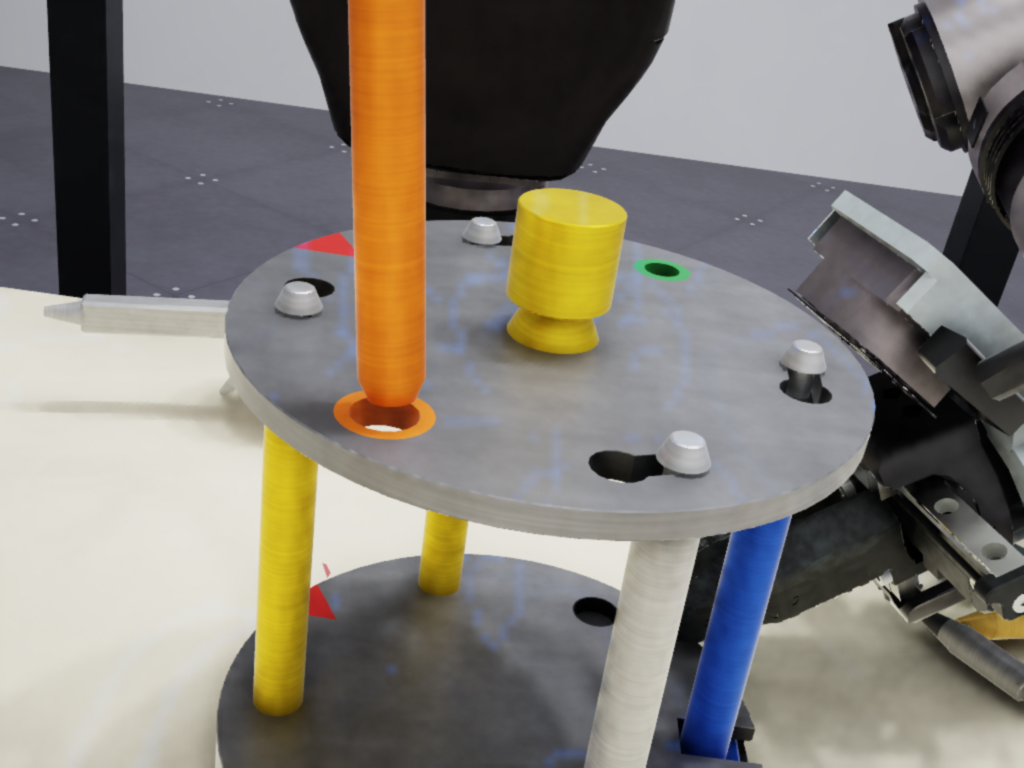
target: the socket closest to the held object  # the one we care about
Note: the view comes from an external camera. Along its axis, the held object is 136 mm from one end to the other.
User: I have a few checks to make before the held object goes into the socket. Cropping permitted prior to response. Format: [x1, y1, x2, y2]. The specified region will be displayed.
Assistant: [210, 150, 600, 540]
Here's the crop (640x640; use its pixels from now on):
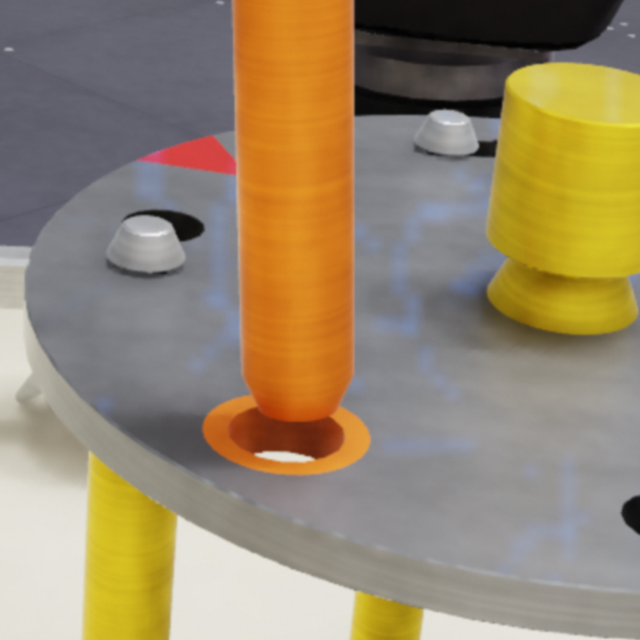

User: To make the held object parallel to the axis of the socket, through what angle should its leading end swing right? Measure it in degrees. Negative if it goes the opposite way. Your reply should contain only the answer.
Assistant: -6

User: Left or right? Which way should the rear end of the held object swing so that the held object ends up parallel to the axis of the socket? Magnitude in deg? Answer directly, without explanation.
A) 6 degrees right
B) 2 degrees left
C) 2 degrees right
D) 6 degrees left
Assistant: A

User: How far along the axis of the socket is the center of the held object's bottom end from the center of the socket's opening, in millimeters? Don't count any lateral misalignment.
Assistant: 3.2 mm

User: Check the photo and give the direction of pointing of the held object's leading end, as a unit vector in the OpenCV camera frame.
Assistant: [-0.02, 0.93, 0.36]

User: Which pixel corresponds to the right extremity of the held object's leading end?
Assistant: (344, 406)

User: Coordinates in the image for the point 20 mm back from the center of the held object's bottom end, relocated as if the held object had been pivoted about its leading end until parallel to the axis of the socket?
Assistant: (314, 235)

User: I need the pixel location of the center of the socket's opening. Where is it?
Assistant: (287, 432)

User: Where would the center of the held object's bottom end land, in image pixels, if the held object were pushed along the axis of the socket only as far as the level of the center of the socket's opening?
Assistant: (296, 433)

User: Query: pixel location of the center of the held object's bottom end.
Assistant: (298, 406)

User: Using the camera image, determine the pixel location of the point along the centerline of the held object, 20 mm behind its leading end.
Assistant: (296, 227)

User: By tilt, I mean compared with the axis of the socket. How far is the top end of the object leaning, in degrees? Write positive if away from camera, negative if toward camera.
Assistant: +6°
